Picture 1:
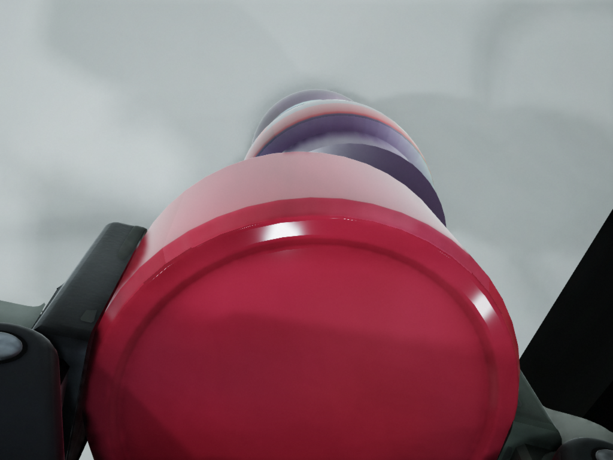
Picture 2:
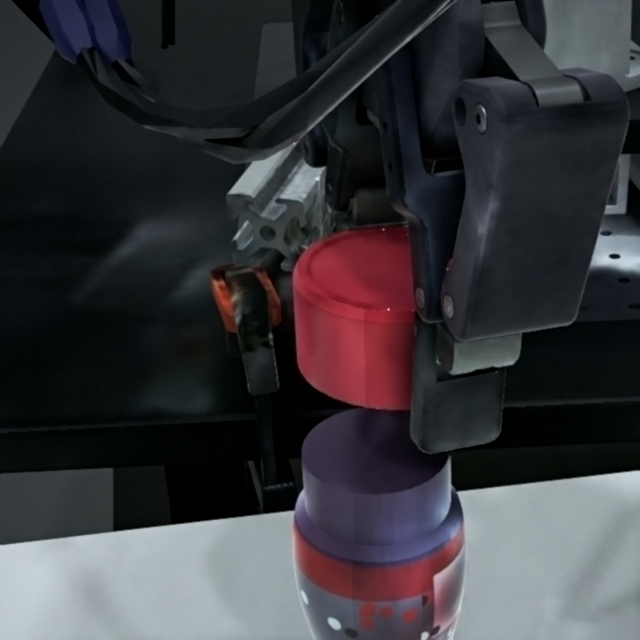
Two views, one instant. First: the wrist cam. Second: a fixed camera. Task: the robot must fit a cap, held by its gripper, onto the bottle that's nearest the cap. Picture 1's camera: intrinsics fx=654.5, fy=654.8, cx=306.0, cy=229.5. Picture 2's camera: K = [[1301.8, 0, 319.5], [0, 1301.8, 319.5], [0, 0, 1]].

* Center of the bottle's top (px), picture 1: (346,243)
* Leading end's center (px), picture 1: (293,312)
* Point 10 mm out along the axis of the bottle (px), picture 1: (351,258)
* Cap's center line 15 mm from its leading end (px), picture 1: (299,362)
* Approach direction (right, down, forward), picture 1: [-0.04, -0.28, 0.96]
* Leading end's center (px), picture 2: (396,359)
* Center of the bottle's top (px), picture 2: (375,448)
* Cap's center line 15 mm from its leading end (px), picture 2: (395,308)
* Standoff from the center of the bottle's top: 36.0 mm
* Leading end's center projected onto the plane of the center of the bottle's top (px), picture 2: (398,469)
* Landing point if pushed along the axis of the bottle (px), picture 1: (290,242)
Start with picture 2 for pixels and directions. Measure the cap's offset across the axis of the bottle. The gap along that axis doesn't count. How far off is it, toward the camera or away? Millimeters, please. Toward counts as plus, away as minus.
+9.8 mm
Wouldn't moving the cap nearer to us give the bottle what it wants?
No
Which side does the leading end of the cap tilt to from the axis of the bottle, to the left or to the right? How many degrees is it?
1° left
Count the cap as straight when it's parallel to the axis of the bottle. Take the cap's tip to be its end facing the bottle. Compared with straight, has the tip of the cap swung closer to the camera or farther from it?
closer
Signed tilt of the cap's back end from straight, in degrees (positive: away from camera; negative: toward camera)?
+3°
